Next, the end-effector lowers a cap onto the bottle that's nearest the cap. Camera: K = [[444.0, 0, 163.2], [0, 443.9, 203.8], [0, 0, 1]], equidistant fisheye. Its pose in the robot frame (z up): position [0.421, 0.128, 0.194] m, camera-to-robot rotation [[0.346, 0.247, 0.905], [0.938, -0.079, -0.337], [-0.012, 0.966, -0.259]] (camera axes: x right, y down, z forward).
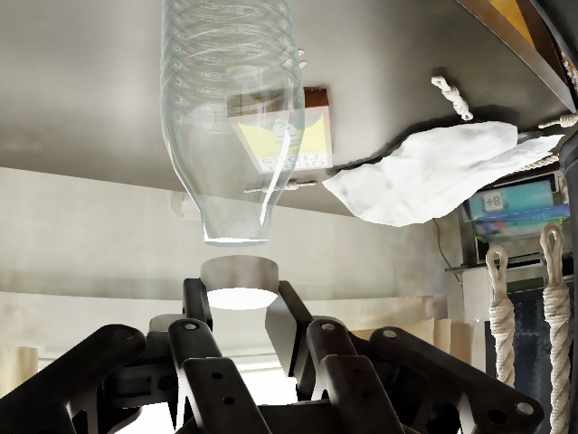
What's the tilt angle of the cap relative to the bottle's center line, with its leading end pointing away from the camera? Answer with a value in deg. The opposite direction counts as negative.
+13
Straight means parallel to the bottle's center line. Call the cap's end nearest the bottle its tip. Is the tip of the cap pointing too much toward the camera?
No
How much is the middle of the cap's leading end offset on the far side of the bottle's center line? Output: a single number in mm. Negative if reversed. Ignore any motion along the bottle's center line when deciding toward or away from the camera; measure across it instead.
+1
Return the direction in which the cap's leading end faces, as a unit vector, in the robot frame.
[0.22, -0.03, -0.98]
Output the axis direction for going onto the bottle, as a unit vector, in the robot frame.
[0.00, 0.00, -1.00]
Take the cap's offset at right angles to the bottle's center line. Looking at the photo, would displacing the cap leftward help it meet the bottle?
Yes
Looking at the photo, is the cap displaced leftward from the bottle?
No
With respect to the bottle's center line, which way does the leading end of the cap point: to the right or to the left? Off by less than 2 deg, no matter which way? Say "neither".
neither
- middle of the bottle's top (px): [236, 242]
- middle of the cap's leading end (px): [239, 269]
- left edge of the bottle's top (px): [203, 242]
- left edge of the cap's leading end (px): [200, 269]
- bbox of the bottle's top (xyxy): [203, 235, 270, 247]
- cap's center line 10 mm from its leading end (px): [239, 294]
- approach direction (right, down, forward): [0.01, -0.97, 0.26]
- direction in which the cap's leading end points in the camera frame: [0.06, -0.89, 0.46]
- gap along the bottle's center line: 10 mm
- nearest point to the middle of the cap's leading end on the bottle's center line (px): [237, 268]
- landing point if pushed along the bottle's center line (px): [238, 242]
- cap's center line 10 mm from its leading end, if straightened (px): [239, 295]
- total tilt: 13 deg
